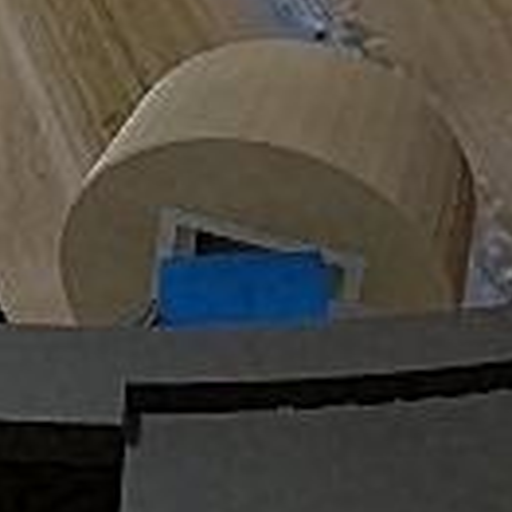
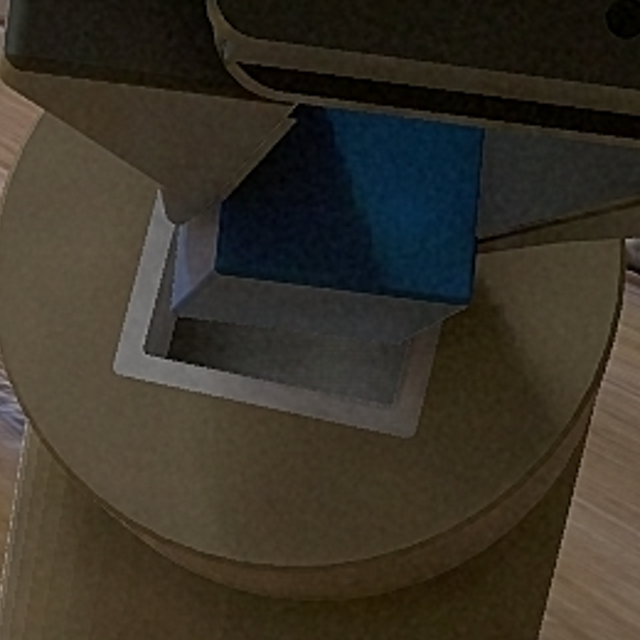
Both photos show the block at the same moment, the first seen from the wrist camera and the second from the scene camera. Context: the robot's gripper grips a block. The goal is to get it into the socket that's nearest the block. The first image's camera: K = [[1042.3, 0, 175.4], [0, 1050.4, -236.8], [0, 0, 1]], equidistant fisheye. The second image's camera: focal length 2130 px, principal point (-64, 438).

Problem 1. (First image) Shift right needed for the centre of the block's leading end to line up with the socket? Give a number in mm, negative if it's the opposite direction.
1.0
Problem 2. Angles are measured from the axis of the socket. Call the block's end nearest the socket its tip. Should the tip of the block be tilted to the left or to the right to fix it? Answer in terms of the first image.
The tip should be tilted to the right.
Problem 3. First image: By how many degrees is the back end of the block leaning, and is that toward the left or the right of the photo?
17.5°, toward the right.
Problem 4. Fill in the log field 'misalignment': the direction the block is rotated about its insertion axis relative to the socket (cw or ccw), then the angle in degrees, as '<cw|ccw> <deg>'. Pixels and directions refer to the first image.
ccw 8.3
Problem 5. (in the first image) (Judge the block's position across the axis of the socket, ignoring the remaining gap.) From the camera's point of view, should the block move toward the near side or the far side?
Toward the far side.
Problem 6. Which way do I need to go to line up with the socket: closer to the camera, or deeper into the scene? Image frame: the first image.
Deeper into the scene.
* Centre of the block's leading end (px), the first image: (241, 310)
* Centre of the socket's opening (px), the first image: (249, 308)
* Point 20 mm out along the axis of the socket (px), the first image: (213, 390)
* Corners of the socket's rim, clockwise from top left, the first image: (176, 223), (347, 266), (317, 384), (161, 341)
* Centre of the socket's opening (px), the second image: (296, 258)
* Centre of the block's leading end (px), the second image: (296, 216)
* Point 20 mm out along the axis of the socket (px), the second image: (281, 209)
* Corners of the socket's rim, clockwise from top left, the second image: (203, 114), (454, 161), (394, 408), (141, 353)
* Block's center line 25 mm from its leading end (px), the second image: (356, 161)
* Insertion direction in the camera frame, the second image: [0.24, 0.17, 0.96]
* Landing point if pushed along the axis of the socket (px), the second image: (299, 227)
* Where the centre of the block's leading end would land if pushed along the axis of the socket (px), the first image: (248, 292)
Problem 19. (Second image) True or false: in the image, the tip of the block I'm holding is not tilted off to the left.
False
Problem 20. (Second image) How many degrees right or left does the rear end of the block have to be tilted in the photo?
16.0° left.
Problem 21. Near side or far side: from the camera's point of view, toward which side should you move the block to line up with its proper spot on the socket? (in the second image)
Near side
